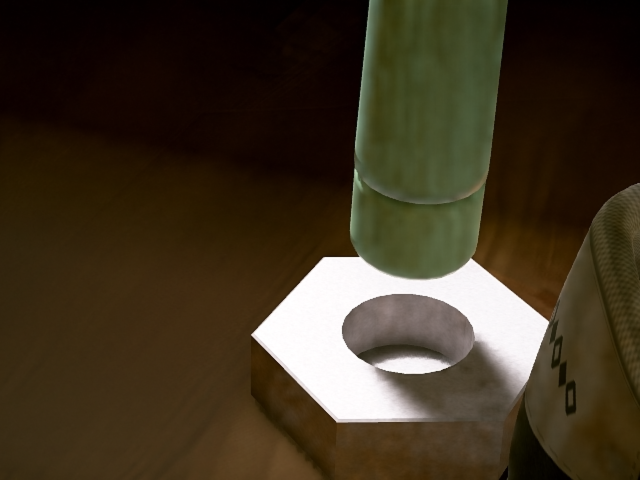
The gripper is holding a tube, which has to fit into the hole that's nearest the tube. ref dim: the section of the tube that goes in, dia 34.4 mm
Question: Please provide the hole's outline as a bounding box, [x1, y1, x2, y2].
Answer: [341, 293, 474, 373]

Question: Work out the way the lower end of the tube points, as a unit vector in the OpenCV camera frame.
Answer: [-0.05, 0.79, 0.61]

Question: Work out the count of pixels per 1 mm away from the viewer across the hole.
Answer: 2.1

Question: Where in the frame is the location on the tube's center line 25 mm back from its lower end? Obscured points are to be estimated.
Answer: [420, 168]

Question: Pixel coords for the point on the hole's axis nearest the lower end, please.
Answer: [414, 243]

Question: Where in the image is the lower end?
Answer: [412, 243]

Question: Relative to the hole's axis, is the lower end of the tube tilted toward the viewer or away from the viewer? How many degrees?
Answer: 3.5° away

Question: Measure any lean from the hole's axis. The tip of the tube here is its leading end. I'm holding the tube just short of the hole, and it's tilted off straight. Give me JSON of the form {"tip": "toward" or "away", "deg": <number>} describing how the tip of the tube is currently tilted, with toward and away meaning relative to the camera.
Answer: {"tip": "away", "deg": 3.5}

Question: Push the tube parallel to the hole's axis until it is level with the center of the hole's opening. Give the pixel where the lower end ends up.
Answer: [406, 332]

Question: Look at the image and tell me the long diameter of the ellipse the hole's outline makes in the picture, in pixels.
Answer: 134

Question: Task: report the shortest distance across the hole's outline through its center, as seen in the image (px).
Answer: 80

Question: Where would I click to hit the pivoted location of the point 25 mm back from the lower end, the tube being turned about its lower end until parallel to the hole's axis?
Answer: [418, 164]

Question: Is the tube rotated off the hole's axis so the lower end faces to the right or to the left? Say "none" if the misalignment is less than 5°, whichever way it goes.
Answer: none

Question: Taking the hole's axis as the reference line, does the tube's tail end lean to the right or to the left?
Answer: right

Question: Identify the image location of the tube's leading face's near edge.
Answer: [410, 282]

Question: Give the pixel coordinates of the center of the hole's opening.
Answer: [408, 332]

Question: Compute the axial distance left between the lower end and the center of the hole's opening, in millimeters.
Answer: 30.3

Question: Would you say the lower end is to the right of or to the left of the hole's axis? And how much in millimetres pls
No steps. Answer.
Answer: 0.4 mm left

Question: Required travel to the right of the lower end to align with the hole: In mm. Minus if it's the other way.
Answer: 0.4
